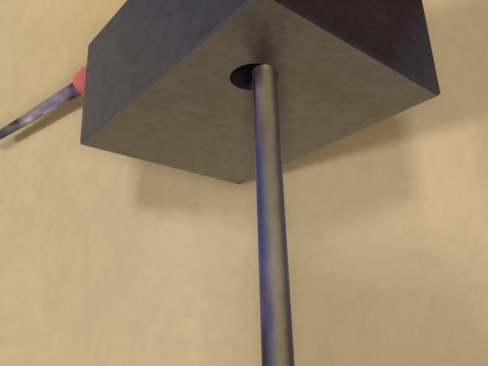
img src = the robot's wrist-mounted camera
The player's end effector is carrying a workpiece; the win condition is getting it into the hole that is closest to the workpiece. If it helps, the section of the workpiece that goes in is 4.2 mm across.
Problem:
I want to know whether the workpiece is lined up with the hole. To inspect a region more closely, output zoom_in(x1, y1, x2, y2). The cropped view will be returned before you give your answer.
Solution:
zoom_in(140, 0, 350, 210)
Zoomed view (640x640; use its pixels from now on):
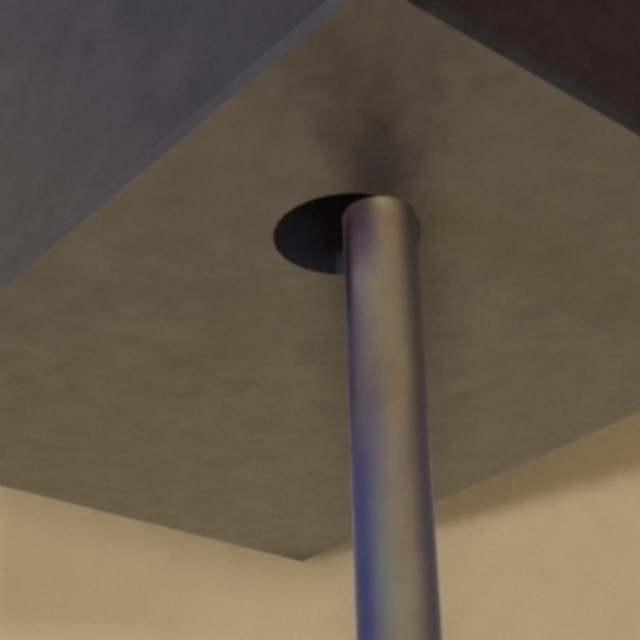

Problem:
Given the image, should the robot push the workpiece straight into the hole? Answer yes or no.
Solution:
No. Move the workpiece 2 mm to the left and 4 mm further from the camera. Then slide it straight in.

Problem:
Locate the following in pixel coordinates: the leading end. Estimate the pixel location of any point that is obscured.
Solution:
(379,216)

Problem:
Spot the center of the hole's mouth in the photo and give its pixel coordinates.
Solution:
(347,235)

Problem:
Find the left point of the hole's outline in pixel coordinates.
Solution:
(272,240)

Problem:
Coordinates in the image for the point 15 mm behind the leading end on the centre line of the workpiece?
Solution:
(390,468)

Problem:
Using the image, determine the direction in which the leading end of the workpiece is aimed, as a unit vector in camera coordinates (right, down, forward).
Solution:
[-0.03, -0.94, 0.34]

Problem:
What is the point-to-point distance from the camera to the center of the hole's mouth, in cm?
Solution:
8.9 cm

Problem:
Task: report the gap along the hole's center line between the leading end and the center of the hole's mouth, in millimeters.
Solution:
2 mm

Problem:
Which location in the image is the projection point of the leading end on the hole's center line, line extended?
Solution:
(348,260)

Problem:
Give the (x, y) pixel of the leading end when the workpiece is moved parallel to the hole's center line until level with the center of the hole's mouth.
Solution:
(377,190)
